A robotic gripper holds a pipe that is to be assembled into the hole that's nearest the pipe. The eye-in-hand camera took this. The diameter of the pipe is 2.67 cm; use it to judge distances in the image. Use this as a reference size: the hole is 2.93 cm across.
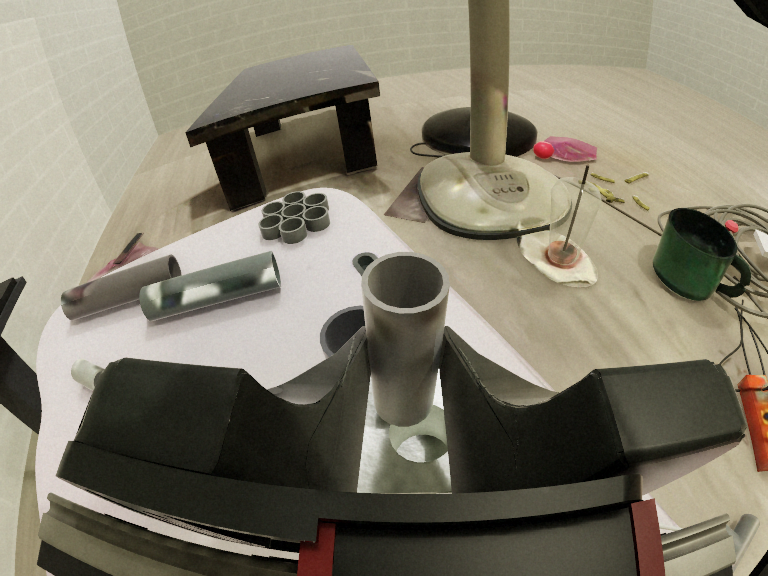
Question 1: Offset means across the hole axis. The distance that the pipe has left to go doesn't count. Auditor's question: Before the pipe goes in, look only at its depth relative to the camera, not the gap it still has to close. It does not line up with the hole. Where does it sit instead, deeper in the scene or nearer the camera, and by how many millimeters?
Deeper in the scene, 14.6 mm
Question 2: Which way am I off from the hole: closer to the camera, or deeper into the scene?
Deeper into the scene.
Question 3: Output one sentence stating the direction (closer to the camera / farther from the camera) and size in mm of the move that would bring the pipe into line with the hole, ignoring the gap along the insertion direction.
Move it 14.6 mm closer to the camera.
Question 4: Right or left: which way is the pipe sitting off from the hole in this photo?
left
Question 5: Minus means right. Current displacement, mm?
7.3 mm
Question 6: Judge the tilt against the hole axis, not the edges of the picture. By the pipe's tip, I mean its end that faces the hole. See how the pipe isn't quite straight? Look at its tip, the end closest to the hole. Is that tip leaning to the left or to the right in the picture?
Left
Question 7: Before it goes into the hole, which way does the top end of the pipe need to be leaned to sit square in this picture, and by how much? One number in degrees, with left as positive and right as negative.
3°
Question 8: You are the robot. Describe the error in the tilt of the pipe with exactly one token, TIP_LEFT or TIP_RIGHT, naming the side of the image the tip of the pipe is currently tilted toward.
TIP_LEFT
